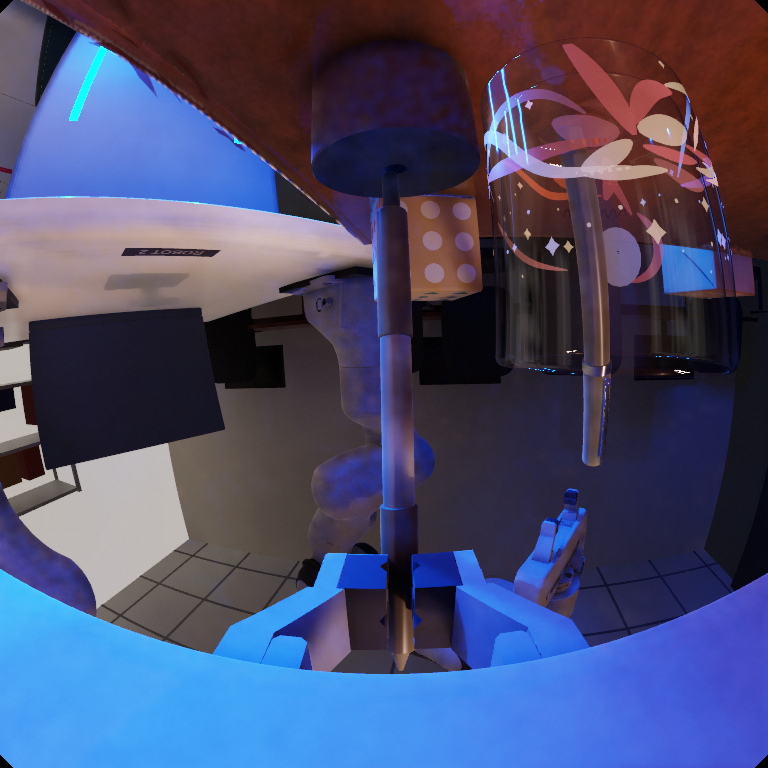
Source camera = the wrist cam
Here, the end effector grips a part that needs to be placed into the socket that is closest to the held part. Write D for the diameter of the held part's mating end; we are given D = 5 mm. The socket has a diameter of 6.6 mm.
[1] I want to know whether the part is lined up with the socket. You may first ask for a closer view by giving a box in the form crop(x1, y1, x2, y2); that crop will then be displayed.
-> crop(340, 140, 480, 280)
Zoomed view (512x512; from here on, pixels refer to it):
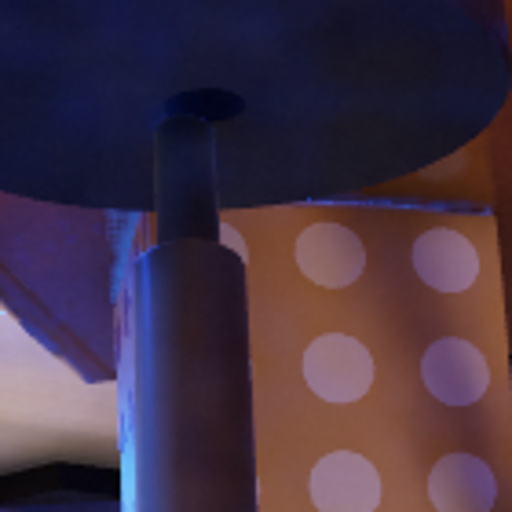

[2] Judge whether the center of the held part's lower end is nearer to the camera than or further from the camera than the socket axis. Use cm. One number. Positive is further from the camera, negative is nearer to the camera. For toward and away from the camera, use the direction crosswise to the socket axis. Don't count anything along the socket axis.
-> +0.26

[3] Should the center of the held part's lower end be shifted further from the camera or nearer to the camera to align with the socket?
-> nearer

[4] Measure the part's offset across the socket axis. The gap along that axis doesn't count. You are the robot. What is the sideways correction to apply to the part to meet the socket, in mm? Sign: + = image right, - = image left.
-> +1.8 mm

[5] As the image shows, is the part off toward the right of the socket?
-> No

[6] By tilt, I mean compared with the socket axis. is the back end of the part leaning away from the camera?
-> no

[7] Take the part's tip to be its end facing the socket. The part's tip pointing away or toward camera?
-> away
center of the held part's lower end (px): (184, 129)
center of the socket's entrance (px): (204, 106)
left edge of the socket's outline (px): (163, 108)
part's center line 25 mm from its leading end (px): (193, 385)
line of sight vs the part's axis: 51°
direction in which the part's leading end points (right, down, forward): [-0.02, -0.99, 0.12]
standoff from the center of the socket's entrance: 0.09 cm
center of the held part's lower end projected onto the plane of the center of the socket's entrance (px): (183, 120)
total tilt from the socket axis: 15°
